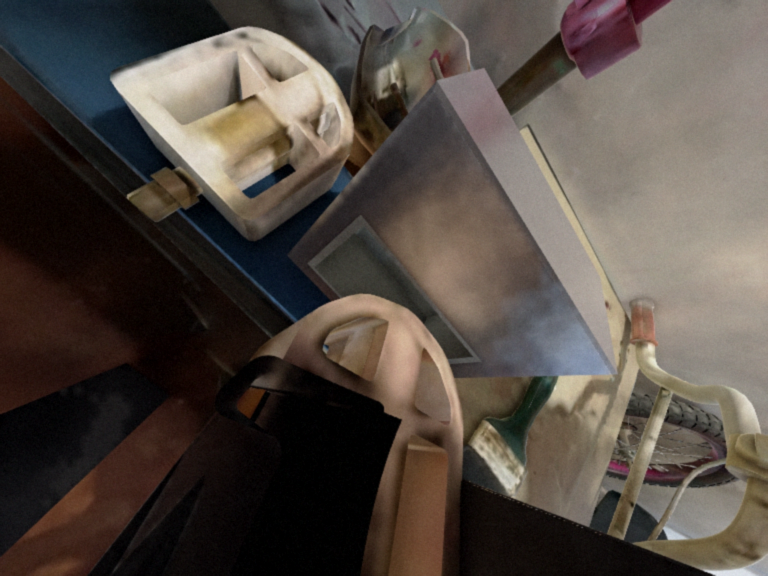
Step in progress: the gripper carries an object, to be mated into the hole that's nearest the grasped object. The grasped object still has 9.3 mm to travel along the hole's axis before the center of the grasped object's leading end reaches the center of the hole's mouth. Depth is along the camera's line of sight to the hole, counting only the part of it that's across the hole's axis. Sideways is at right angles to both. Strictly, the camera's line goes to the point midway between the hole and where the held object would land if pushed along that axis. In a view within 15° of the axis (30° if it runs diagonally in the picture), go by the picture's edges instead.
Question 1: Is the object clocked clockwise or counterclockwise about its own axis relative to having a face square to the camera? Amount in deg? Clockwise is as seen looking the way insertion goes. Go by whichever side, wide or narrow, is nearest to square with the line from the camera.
clockwise, 32°

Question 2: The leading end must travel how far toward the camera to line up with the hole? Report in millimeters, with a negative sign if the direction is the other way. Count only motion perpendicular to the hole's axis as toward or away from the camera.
-1

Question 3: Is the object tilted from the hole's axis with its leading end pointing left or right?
left

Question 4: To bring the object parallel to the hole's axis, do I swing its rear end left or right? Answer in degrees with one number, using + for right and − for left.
-14

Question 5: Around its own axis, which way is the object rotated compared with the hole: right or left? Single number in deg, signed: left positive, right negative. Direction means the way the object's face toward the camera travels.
0

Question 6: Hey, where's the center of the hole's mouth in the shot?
(389, 309)

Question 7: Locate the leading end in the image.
(377, 325)

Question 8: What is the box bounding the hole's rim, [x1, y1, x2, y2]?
[314, 225, 473, 363]

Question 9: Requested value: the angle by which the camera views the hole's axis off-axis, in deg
54°

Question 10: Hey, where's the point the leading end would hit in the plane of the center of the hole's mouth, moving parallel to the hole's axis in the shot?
(389, 308)

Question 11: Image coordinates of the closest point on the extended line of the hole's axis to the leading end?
(377, 326)

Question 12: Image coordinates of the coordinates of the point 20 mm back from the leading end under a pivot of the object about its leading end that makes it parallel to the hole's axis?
(347, 372)

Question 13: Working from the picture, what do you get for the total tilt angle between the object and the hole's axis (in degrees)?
14°
